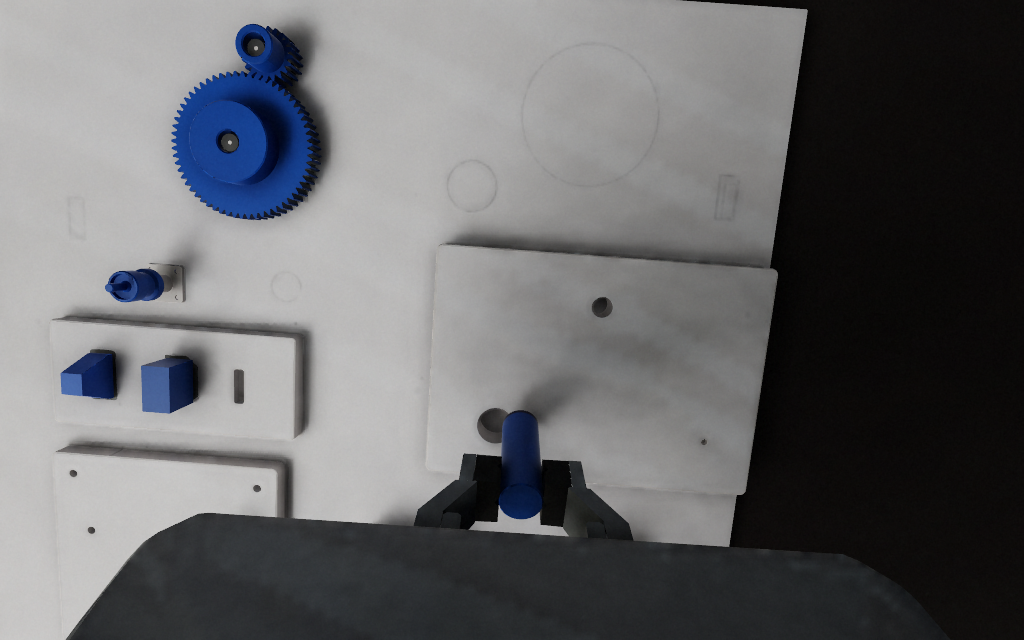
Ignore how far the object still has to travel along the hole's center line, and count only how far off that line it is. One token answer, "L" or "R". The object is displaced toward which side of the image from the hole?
R
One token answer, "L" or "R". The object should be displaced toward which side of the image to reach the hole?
L
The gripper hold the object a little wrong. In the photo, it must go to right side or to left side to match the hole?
Left side
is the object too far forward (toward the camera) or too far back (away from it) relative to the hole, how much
too far forward, 4 mm
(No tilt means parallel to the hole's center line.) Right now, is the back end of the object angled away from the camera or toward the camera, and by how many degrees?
Away from the camera, 13 degrees
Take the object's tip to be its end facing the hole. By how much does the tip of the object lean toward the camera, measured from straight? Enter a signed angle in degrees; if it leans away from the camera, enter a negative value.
13°
